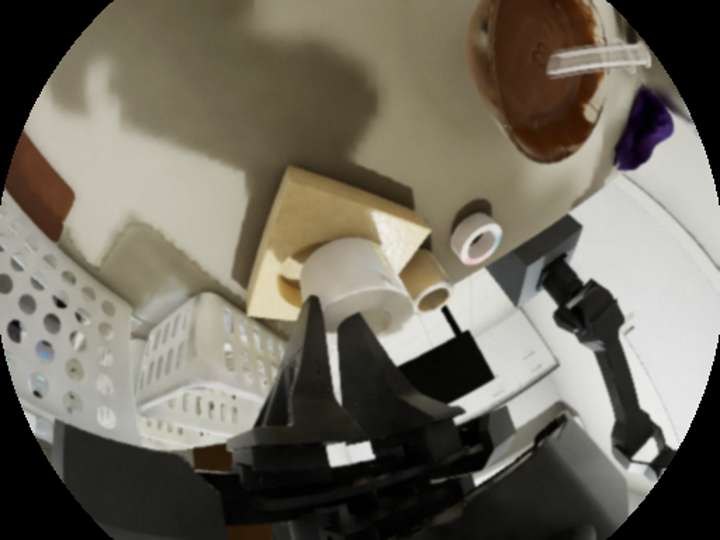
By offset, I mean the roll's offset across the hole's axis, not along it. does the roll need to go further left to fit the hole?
yes

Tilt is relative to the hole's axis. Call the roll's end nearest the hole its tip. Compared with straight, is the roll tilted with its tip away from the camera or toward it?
It's tilted with its tip away from the camera.

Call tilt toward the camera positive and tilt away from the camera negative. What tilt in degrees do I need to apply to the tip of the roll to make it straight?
+3°

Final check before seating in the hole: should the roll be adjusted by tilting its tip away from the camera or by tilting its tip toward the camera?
It should be adjusted by tilting its tip 3° toward the camera.
